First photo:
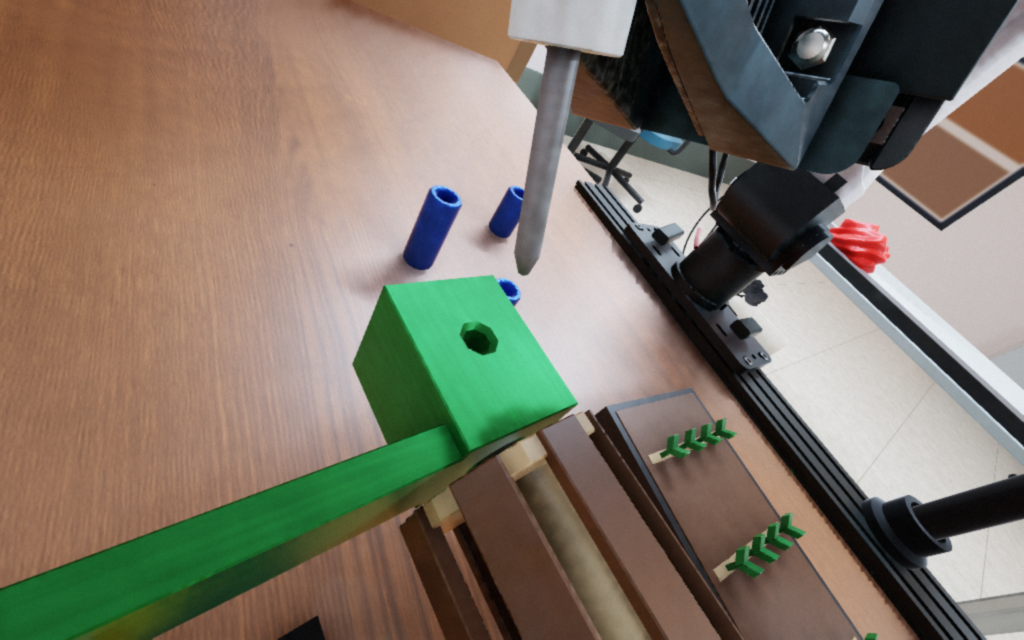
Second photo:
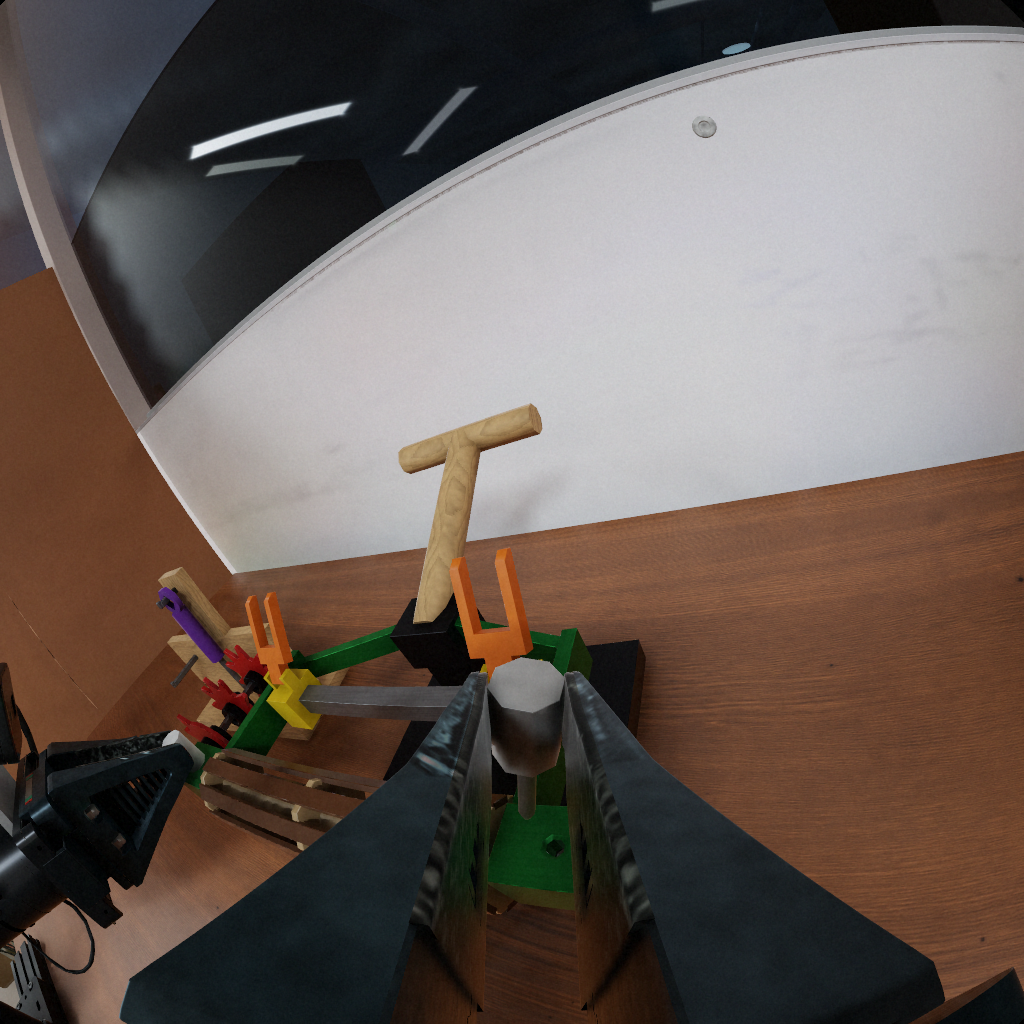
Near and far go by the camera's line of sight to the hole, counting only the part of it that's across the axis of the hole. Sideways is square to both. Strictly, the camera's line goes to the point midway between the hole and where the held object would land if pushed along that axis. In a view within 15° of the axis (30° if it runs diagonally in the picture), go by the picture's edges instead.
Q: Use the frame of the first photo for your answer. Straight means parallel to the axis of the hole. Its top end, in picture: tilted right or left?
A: left
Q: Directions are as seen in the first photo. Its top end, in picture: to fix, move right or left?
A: right
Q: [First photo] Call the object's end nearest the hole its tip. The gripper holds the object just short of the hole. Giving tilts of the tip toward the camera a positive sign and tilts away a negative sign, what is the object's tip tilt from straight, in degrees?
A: +5°
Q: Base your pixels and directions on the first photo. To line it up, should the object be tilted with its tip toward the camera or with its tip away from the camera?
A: Tilt it 5° with its tip away from the camera.
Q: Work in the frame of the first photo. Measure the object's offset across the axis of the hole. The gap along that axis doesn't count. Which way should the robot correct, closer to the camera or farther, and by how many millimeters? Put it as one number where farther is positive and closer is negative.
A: +1.6 mm
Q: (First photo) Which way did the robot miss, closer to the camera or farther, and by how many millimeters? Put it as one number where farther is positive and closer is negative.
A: -1.6 mm
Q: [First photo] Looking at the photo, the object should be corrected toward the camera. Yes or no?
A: No
